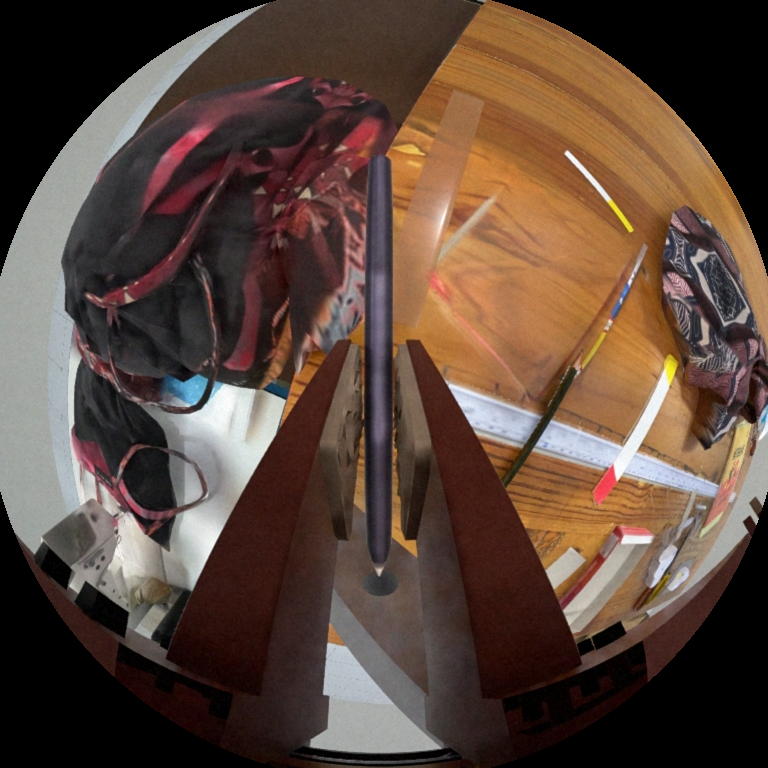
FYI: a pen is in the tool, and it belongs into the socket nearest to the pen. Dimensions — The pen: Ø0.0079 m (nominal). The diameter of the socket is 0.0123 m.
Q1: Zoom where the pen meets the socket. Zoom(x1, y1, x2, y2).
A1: zoom(320, 510, 440, 630)
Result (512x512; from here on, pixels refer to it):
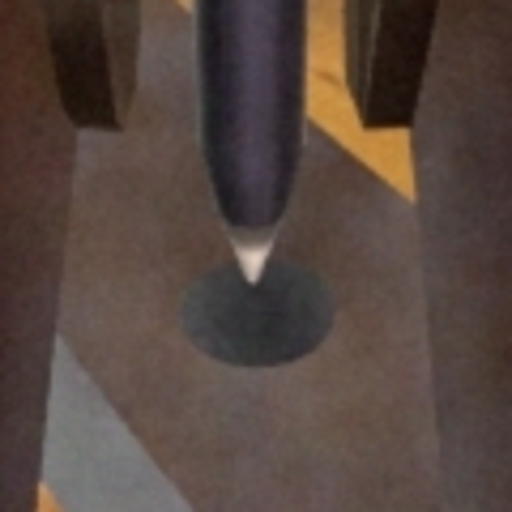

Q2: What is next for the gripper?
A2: Shift the pen 2.8 mm to the near side. Then push it straight in.
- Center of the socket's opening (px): (257, 310)
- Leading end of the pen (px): (252, 279)
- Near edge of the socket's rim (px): (259, 368)
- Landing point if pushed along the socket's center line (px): (252, 286)
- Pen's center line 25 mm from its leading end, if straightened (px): (245, 48)
